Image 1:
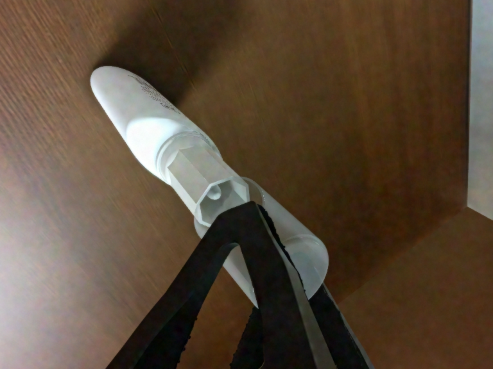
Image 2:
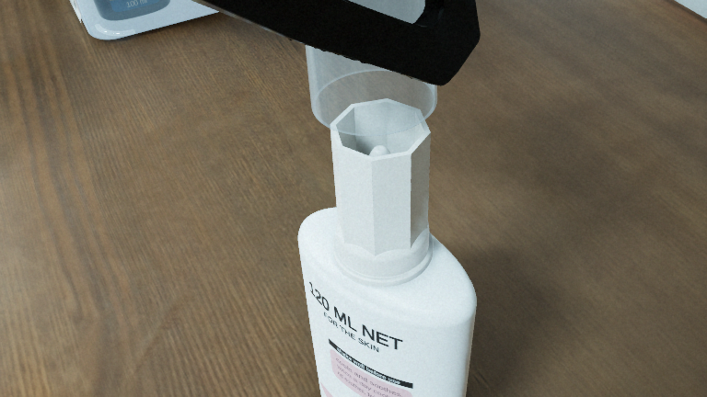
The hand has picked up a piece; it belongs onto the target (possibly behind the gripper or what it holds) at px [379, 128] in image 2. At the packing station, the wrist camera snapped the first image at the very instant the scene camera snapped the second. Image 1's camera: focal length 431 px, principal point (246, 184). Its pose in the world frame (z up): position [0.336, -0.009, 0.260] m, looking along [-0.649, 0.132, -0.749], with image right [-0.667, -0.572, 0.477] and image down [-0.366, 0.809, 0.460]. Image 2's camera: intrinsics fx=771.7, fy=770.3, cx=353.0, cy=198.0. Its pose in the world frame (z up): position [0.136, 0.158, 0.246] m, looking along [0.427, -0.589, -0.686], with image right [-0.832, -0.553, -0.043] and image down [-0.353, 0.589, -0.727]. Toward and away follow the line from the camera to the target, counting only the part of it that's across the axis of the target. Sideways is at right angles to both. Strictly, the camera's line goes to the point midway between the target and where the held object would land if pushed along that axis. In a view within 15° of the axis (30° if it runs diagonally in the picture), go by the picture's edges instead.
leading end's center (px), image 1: (230, 212)
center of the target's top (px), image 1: (224, 203)
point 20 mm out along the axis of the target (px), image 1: (246, 229)
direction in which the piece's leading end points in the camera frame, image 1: [-0.46, -0.40, 0.80]
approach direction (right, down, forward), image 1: [-0.48, -0.46, 0.75]
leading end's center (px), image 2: (374, 100)
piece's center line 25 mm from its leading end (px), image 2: (368, 8)
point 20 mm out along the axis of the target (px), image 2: (378, 62)
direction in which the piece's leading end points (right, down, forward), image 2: [0.07, 0.77, 0.63]
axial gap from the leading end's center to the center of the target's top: 8.0 mm
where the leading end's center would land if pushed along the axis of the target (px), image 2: (374, 126)
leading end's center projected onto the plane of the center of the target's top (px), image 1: (221, 202)
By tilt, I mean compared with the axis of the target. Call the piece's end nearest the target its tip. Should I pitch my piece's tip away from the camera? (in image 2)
Yes.
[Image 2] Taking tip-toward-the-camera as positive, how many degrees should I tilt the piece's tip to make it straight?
-4 degrees
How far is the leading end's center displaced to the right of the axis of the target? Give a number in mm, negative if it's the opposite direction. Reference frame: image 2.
-1.2
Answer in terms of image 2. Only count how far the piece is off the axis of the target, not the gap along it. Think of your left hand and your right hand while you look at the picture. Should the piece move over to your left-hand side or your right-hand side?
It should move over to the right-hand side.
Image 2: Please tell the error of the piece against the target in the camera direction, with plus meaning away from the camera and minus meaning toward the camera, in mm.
+1.0 mm
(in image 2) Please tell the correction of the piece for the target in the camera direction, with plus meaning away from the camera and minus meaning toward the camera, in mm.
-1.0 mm
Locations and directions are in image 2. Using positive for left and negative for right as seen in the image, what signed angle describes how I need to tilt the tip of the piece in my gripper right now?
2°
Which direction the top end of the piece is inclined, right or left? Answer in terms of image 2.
It is inclined to the left.
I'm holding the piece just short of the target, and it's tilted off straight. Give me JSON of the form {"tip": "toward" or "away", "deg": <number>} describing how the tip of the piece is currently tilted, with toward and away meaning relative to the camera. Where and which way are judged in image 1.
{"tip": "away", "deg": 4}
